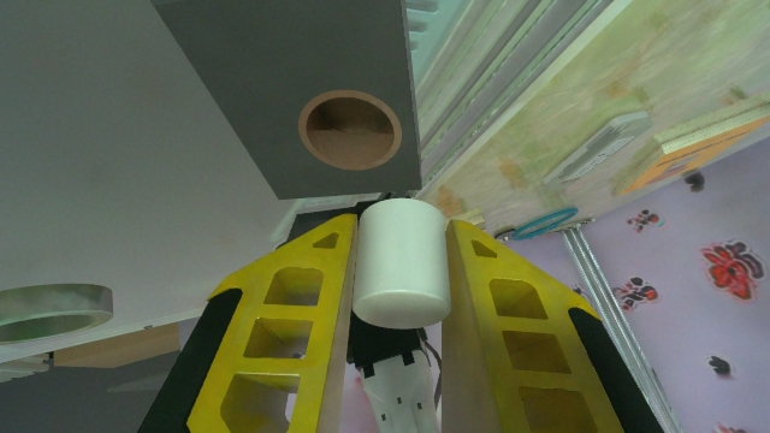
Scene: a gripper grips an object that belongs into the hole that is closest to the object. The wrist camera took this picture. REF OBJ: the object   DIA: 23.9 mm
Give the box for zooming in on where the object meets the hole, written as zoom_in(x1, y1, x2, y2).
zoom_in(240, 40, 550, 350)
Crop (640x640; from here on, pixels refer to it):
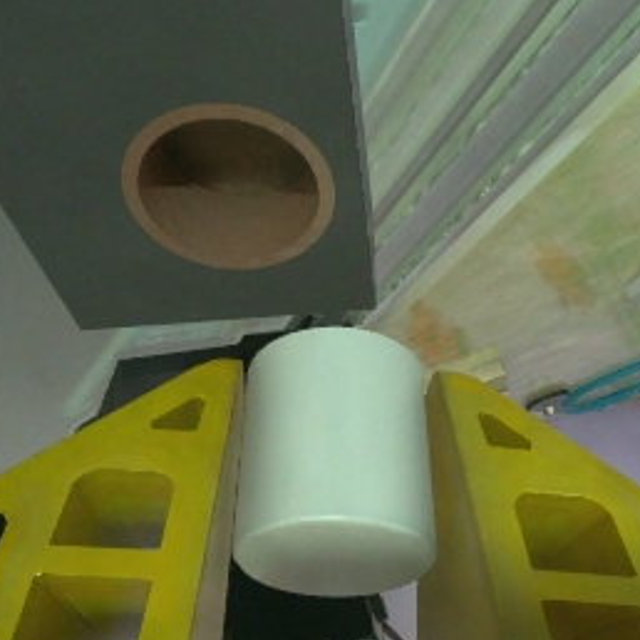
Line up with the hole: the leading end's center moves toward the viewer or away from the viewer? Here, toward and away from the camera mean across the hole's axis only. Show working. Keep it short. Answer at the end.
Leading end at [334, 382], hole at [228, 196]
Gap along the axis ≈ 29.2 mm
Pushed straight in, it lands at [336, 232]
Its miss has a component of 27.6 px away from the viewer
Scale that way ≈ 4.75 px/mm
Offset = 27.6 / 4.75 = 5.8 mm
=> Toward
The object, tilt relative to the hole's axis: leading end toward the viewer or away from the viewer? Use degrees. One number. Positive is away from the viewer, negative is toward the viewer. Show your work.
Leading end at [334, 382]
20 mm back along its center line: [334, 517]
If it were straight, that would be at [332, 517]
The difference has a component of 0.7 px toward the viewer
At about 3.47 px/mm, that's 0.7 / 3.47 = 0.2 mm
Its back end leans asin(0.2 / 20) = 1° that way, so its leading end points away from the viewer
=> 1
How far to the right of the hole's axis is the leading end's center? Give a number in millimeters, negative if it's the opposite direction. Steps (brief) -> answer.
Leading end at [334, 382], hole at [228, 196]
Gap along the axis ≈ 29.2 mm
Pushed straight in, it lands at [336, 232]
Its miss has a component of 109.9 px to the right
Scale that way ≈ 6.35 px/mm
Offset = 109.9 / 6.35 = 17.3 mm
=> 17.3
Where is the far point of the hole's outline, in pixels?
[229, 259]
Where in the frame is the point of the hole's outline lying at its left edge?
[137, 188]
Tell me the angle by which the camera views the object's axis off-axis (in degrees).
55
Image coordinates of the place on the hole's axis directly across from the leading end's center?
[207, 347]
